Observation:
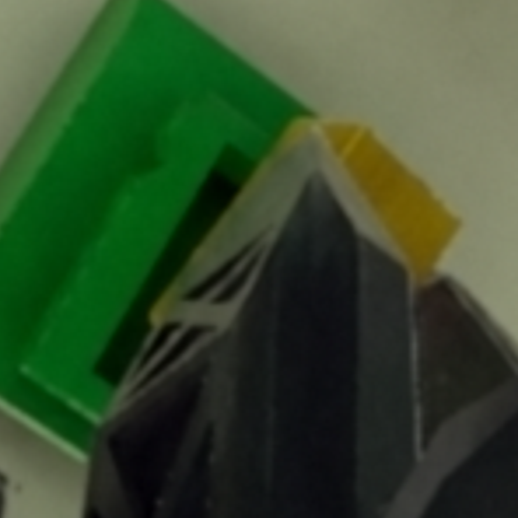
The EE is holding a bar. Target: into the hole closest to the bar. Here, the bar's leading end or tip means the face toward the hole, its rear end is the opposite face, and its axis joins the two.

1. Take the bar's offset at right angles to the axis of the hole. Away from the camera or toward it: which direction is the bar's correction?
Toward the camera.

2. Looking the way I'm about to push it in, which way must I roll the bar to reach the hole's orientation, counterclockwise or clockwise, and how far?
Counterclockwise, 8°.

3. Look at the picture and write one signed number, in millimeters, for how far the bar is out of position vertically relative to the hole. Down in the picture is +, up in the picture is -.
-4.6 mm

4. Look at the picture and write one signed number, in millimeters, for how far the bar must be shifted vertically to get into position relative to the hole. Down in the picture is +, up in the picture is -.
+4.6 mm

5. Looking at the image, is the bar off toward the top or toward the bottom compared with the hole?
It's off toward the top of the image.
